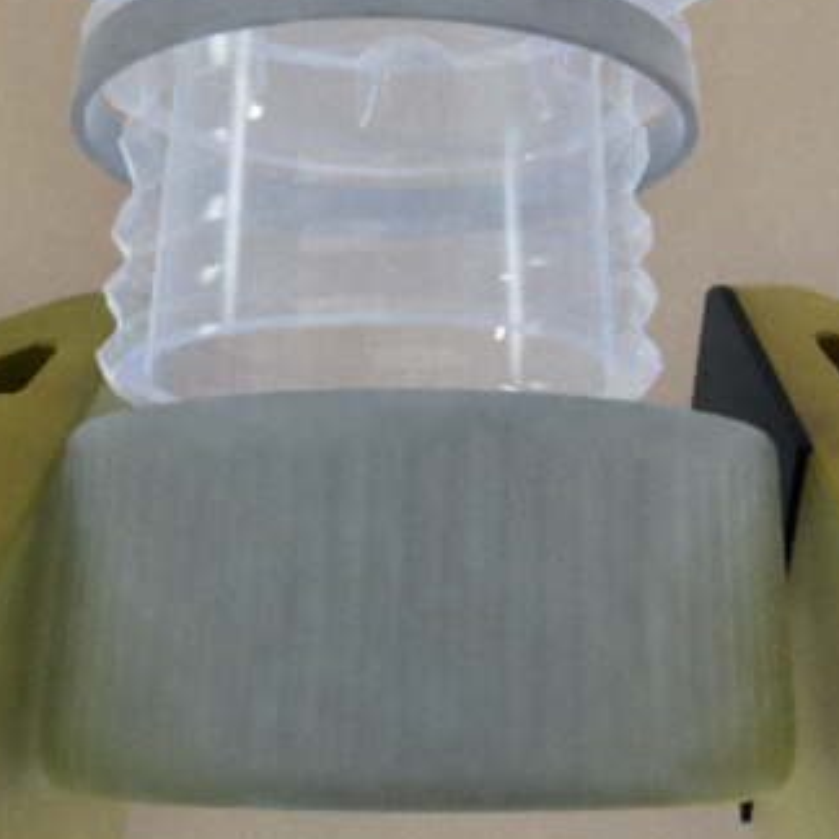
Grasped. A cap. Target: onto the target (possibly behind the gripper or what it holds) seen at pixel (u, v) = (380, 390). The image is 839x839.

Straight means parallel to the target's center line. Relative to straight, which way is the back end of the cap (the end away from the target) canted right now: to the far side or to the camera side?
Far side
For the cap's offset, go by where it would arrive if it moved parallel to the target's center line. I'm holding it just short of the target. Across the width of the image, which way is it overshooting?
To the right.
